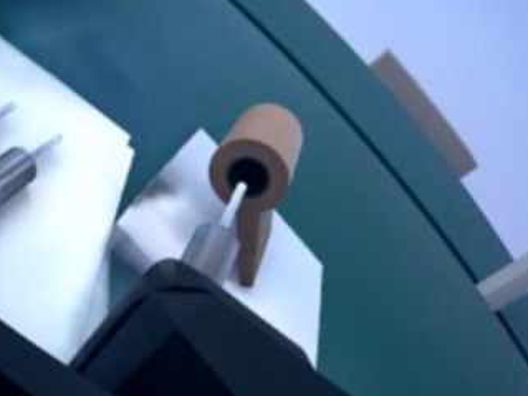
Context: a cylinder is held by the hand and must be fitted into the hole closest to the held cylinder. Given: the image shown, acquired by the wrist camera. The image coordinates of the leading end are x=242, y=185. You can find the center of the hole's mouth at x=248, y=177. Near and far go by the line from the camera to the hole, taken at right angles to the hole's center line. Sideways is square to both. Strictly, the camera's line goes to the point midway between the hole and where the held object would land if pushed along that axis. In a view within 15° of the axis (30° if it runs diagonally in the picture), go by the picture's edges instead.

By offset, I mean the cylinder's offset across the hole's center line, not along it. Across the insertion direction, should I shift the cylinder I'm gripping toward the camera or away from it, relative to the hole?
I should shift it away from the camera.
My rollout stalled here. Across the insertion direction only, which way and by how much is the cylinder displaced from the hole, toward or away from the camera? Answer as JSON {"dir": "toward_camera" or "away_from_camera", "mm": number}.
{"dir": "toward_camera", "mm": 7.9}
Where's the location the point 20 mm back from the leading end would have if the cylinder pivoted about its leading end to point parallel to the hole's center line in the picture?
x=228, y=213
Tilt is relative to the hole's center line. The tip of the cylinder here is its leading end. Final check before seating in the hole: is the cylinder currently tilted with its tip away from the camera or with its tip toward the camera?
It is tilted with its tip 14° toward the camera.
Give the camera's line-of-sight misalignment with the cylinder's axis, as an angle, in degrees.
44
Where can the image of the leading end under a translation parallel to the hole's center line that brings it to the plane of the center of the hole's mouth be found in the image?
x=254, y=160
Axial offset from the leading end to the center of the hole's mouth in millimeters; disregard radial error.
21.5 mm
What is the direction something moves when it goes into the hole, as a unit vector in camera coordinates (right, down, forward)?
[0.26, -0.56, 0.79]
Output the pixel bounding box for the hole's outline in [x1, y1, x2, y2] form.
[228, 158, 268, 195]
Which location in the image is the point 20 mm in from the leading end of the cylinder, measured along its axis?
x=224, y=224
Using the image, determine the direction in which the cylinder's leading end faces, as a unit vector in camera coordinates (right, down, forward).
[0.32, -0.72, 0.61]
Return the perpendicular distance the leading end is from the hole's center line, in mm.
7.9
